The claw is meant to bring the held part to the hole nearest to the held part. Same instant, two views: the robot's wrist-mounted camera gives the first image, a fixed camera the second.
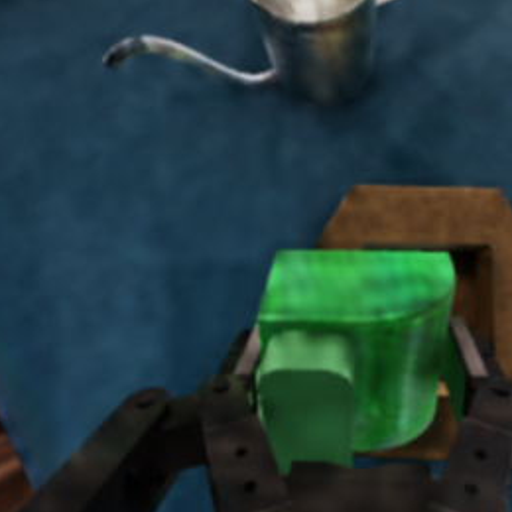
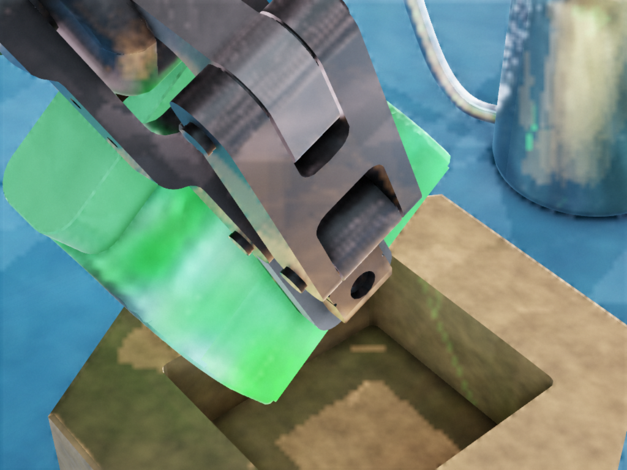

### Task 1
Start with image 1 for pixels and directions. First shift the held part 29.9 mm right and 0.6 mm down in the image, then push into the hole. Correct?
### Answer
Not yet. Swing the held part's tail end 39° up in the image, pivoting on its leading end. Then make that move, and guide it straight in.
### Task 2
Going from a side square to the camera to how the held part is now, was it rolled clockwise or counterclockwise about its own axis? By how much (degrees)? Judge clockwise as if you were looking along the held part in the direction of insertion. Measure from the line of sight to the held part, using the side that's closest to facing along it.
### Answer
clockwise, 1°
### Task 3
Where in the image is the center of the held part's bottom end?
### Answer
(361, 319)
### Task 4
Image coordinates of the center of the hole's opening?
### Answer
(425, 316)
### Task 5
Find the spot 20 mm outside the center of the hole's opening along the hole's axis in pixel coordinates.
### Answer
(432, 319)
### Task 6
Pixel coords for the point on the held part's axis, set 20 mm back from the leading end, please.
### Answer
(361, 359)
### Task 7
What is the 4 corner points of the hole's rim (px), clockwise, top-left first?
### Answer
(359, 240), (492, 244), (495, 397), (355, 392)
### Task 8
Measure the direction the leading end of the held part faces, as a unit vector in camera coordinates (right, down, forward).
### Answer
[0.02, -0.50, 0.87]
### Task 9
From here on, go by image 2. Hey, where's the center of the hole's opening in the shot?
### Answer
(357, 375)
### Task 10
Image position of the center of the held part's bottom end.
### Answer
(274, 212)
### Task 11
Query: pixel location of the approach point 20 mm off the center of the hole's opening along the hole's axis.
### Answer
(358, 315)
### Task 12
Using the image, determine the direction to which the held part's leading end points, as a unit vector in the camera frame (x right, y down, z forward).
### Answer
[0.48, 0.30, 0.82]
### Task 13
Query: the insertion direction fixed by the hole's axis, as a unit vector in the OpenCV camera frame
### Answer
[0.00, 0.75, 0.66]
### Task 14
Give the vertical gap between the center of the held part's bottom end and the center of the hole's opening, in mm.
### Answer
30.4 mm
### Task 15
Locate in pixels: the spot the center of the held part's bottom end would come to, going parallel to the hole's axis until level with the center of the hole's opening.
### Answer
(277, 306)
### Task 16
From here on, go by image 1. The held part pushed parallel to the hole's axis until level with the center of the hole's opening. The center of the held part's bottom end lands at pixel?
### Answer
(361, 315)
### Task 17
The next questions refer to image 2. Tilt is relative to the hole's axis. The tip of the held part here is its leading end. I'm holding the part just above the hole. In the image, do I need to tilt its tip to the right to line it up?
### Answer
No
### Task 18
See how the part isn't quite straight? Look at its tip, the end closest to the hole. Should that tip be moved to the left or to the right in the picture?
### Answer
Left
